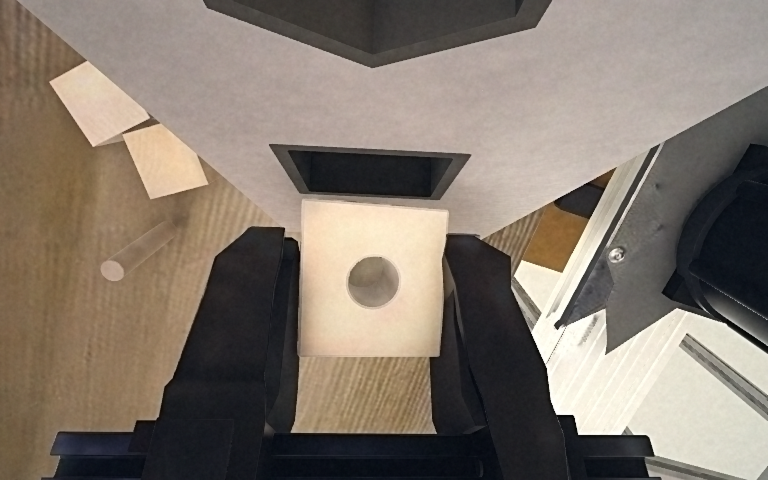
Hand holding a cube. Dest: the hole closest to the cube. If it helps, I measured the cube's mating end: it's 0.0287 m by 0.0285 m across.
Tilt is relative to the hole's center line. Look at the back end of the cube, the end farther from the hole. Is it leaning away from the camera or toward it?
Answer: Away
